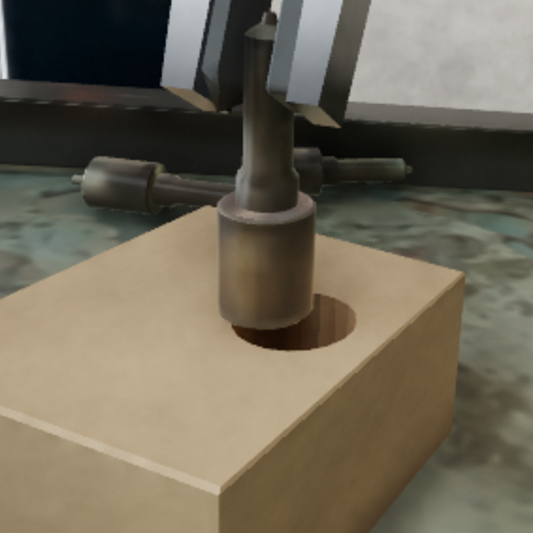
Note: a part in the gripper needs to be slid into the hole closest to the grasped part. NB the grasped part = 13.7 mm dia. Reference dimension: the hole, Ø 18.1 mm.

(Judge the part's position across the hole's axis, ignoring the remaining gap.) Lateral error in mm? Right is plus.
-4.3 mm

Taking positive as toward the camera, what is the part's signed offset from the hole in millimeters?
-3.3 mm

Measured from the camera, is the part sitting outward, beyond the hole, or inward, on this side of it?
Outward

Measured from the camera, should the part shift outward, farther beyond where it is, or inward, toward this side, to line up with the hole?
Inward
